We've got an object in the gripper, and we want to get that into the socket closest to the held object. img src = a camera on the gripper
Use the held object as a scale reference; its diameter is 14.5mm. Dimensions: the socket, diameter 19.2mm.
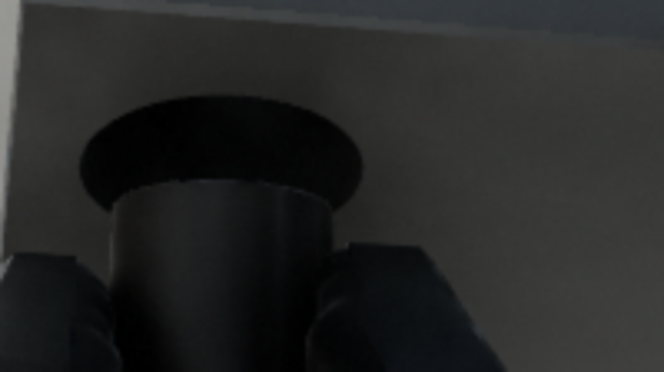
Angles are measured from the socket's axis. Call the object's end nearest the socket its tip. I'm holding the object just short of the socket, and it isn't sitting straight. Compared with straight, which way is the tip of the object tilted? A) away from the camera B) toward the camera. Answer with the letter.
B
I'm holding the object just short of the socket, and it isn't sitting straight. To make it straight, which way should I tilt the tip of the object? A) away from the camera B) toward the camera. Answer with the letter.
A
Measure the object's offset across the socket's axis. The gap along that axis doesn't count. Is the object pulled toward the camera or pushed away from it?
pulled
